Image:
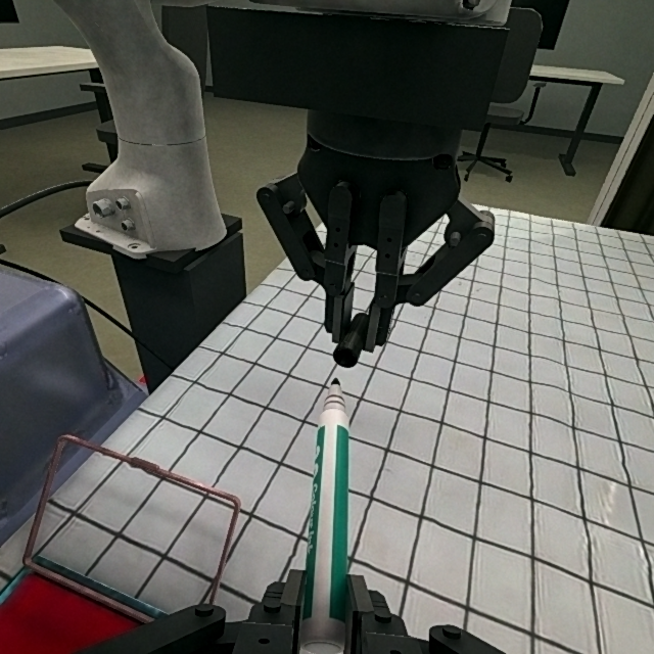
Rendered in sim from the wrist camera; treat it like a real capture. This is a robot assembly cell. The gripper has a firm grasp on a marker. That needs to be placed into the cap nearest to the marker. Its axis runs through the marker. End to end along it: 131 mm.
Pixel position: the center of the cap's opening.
[344, 358]
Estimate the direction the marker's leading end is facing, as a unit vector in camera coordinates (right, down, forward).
[0.05, -0.61, 0.79]
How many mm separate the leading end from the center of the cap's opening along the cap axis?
17.3 mm
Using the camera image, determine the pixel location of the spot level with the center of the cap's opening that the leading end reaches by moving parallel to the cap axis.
[344, 360]
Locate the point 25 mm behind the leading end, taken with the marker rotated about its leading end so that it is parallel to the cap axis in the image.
[321, 407]
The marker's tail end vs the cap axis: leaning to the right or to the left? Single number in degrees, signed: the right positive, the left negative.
15.7
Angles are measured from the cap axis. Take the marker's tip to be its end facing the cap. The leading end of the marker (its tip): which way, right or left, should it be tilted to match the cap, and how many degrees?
Right, 15.7°
